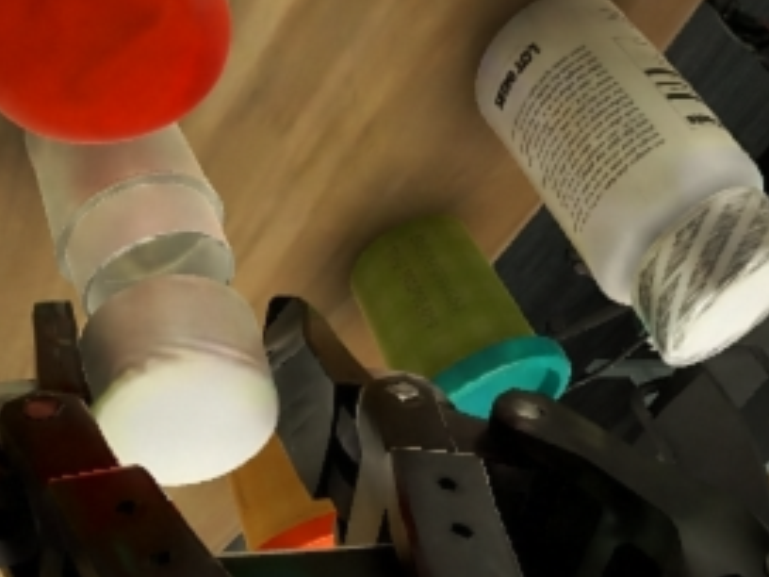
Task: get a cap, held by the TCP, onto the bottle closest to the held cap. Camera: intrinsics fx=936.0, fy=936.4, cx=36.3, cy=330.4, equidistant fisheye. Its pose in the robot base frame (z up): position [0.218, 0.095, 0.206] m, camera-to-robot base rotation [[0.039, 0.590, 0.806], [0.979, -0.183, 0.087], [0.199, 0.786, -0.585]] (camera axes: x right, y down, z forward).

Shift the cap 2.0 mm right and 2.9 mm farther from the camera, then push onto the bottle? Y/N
No. That move goes the wrong way. Swing the cap's tail end 5° right and 12° farther from the camera, pivoting on its leading end. Move the cap 2.0 mm right and 2.9 mm closer to the camera. Then push it straight on.

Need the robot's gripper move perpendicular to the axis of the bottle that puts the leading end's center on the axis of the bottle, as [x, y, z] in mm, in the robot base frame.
[-3.4, 1.2, 0.0]

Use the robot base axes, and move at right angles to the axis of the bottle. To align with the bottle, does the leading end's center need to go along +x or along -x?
-x

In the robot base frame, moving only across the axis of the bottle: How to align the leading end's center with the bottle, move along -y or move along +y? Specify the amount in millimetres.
+y, 1.2 mm
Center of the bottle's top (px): (159, 287)
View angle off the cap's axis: 45°
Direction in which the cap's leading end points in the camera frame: [-0.06, -0.68, 0.73]
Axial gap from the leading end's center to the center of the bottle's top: 10.5 mm
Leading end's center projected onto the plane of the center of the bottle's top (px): (152, 300)
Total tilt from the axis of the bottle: 13°
